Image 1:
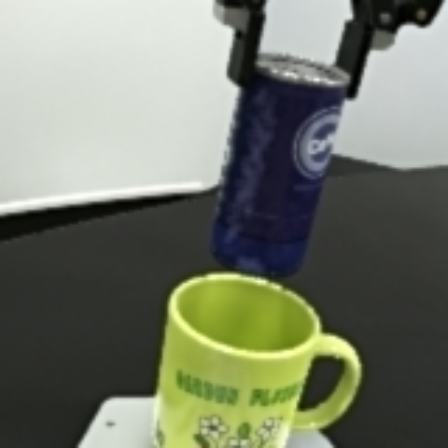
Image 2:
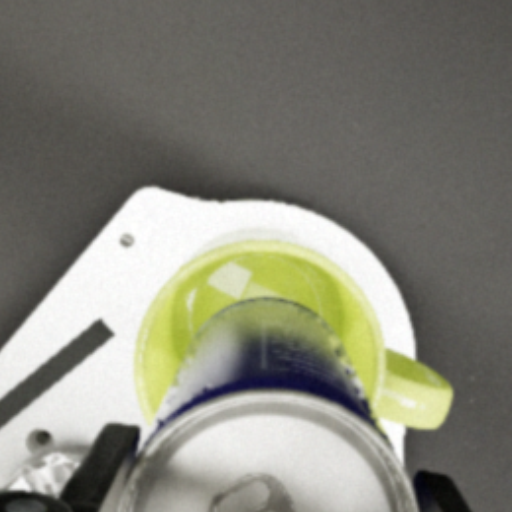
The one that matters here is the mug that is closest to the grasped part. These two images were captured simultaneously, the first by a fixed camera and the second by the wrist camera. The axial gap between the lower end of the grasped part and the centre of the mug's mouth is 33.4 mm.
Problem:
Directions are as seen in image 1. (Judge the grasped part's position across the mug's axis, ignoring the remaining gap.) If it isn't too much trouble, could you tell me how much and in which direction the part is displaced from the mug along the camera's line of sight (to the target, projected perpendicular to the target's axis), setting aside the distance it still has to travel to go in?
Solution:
3.5 mm away from the camera

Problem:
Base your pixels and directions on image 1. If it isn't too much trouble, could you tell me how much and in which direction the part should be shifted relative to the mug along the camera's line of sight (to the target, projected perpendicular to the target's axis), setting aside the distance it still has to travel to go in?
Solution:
3.5 mm toward the camera

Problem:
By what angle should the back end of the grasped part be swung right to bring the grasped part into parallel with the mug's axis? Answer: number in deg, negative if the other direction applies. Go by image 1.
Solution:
+1.1

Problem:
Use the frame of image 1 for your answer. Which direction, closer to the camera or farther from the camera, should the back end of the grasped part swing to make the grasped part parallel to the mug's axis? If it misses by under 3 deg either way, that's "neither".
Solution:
neither

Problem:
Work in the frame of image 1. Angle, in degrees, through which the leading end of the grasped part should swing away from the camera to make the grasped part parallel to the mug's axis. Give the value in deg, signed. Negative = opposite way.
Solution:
-0.5

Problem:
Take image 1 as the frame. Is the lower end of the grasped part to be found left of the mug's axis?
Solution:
yes

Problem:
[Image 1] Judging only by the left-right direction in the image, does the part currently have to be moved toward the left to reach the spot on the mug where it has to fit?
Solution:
No
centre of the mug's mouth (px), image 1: [246, 311]
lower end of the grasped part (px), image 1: [256, 255]
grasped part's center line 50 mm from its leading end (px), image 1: [274, 170]
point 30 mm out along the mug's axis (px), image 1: [257, 264]
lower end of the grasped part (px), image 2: [265, 380]
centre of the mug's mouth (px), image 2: [261, 366]
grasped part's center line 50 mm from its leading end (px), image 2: [266, 435]
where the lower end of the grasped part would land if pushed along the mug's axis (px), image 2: [263, 355]
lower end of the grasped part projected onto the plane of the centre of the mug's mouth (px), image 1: [244, 307]

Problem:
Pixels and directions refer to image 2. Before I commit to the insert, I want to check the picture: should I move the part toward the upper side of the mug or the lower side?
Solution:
Move it toward the lower side in the picture.
